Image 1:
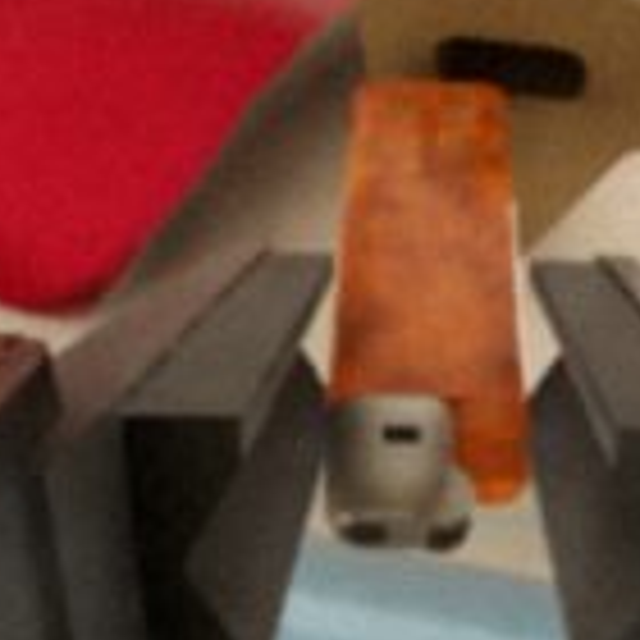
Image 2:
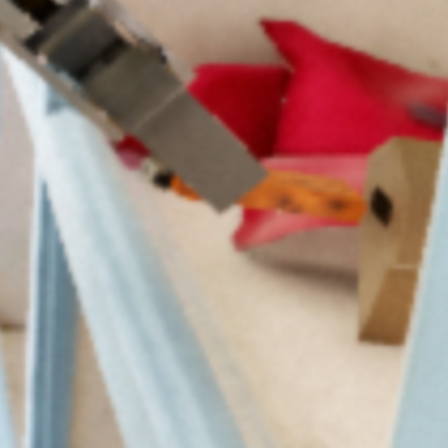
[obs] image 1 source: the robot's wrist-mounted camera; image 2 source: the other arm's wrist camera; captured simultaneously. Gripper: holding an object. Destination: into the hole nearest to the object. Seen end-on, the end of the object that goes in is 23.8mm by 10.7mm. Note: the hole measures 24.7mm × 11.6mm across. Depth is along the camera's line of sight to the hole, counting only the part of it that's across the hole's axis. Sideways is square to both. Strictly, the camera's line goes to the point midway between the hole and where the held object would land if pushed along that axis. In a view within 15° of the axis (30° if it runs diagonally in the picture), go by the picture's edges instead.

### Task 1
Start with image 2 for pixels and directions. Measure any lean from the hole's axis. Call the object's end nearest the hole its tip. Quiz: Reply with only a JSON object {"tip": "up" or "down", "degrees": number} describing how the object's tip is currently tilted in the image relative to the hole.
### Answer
{"tip": "down", "degrees": 3.5}
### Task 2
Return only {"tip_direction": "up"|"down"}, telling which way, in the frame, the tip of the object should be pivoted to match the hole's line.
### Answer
{"tip_direction": "up"}
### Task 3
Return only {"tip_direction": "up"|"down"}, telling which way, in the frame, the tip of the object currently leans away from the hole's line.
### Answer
{"tip_direction": "down"}
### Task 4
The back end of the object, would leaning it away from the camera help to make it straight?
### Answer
Yes
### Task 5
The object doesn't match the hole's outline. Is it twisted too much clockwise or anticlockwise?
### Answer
clockwise
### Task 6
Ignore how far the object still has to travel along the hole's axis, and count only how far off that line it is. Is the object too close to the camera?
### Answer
No.
